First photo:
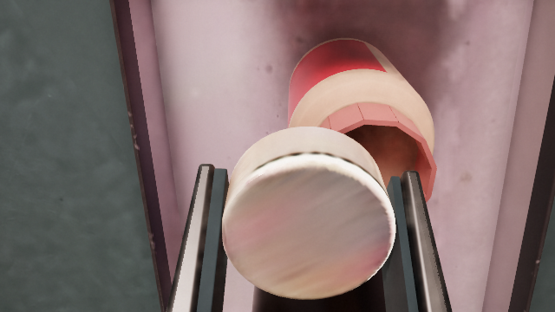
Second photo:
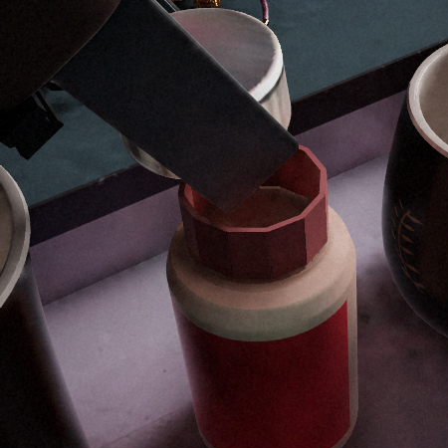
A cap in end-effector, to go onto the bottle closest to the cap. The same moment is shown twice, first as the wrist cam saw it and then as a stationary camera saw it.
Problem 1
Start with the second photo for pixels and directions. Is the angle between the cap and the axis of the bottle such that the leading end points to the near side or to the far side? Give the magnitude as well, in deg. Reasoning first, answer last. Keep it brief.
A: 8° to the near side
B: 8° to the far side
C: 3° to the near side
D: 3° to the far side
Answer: Leading end at (207, 122)
10 mm back along its center line: (199, 90)
If it were straight, that would be at (202, 88)
The difference has a component of 1.2 px to the near side
At about 2.51 px/mm, that's 1.2 / 2.51 = 0.5 mm
Its back end leans asin(0.5 / 10) = 3° that way, so its leading end points to the far side
Final answer: D

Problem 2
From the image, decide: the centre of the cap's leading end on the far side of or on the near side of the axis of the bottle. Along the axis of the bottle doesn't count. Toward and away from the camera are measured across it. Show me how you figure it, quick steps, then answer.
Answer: The second photo: leading end at (207, 122), bottle at (253, 182)
The first photo: leading end at (305, 193), bottle at (372, 179)
Let g be the gap along the axis, d the offset away from the second photo's camera, and s the offset to the right in the second photo
s ≈ -8.9 mm
In the second photo it looks 15.2 mm out along the axis: 0.76 g + 0.65 d + 0.02 s = 15.2
In the first photo it looks -1.9 mm out along the axis: 0.46 g - 0.62 d - 0.63 s = -1.9
Solving: g = 6.0 mm, d = 16.6 mm
Final answer: far side

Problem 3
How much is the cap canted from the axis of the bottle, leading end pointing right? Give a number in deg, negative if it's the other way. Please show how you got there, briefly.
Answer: Leading end at (207, 122)
10 mm back along its center line: (199, 90)
If it were straight, that would be at (202, 88)
The difference has a component of 3.5 px left
At about 4.33 px/mm, that's 3.5 / 4.33 = 0.8 mm
Its back end leans asin(0.8 / 10) = 5° that way, so its leading end points right
Final answer: +5

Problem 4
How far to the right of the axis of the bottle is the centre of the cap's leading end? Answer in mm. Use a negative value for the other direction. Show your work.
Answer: Leading end at (207, 122), bottle at (253, 182)
Gap along the axis ≈ 6.0 mm
Pushed straight on, it lands at (210, 142)
Its miss has a component of 37.5 px left
Scale that way ≈ 4.2 px/mm
Offset = 37.5 / 4.2 = 8.9 mm
Final answer: -8.9

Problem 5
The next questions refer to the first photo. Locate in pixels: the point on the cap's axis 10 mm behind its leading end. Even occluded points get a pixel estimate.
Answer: (306, 215)

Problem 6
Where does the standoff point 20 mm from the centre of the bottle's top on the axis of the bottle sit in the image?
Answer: (385, 215)

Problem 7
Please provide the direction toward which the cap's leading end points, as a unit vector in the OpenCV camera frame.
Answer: [0.02, -0.48, 0.88]

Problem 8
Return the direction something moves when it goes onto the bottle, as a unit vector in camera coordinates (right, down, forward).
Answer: [0.03, -0.40, 0.92]

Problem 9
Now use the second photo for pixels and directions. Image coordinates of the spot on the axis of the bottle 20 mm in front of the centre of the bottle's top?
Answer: (245, 113)

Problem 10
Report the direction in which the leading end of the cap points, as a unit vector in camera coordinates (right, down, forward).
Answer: [0.06, 0.64, 0.77]

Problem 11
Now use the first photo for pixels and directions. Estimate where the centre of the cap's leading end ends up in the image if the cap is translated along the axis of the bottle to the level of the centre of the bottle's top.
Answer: (304, 183)
